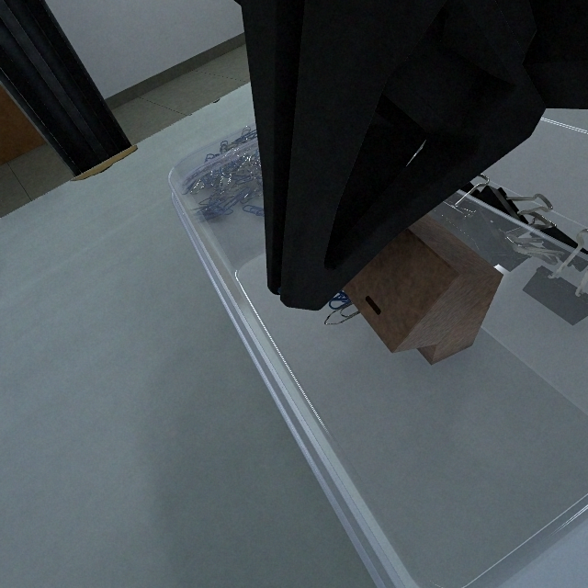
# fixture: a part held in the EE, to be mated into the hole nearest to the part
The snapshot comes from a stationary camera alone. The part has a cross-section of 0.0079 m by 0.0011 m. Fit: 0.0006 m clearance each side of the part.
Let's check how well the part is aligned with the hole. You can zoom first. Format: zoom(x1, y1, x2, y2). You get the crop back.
zoom(310, 240, 410, 340)
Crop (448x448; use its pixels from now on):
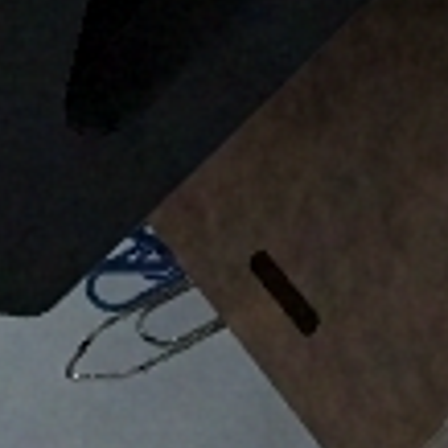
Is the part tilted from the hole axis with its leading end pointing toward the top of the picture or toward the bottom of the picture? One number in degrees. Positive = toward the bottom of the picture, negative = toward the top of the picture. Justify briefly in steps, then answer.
Leading end at (164, 247)
10 mm back along its center line: (68, 244)
If it were straight, that would be at (65, 252)
The difference has a component of 7.4 px toward the top of the picture
At about 13.48 px/mm, that's 7.4 / 13.48 = 0.5 mm
Its back end leans asin(0.5 / 10) = 3° that way, so its leading end points toward the bottom of the picture
So: 3
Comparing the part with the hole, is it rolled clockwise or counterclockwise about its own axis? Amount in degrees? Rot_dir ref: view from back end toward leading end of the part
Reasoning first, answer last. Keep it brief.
Across its leading end, its midline runs from (161, 254) to (166, 241)
Matched to the hole, that would run from (160, 252) to (167, 242)
So it's rolled about 14° counterclockwise
So: counterclockwise, 14°
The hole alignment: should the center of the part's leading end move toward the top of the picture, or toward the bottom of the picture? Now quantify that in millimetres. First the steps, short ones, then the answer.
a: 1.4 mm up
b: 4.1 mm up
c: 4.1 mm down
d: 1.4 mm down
Leading end at (164, 247), hole at (283, 291)
Gap along the axis ≈ 13.9 mm
Pushed straight in, it lands at (285, 242)
Its miss has a component of 49.4 px toward the top of the picture
Scale that way ≈ 11.96 px/mm
Offset = 49.4 / 11.96 = 4.1 mm
So: c
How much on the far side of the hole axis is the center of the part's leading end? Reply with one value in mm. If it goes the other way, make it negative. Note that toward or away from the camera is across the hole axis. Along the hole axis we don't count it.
-0.6
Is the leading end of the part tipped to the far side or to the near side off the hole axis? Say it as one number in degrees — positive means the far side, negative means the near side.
2
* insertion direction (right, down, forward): [0.82, -0.03, 0.57]
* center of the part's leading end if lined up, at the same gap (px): (162, 300)
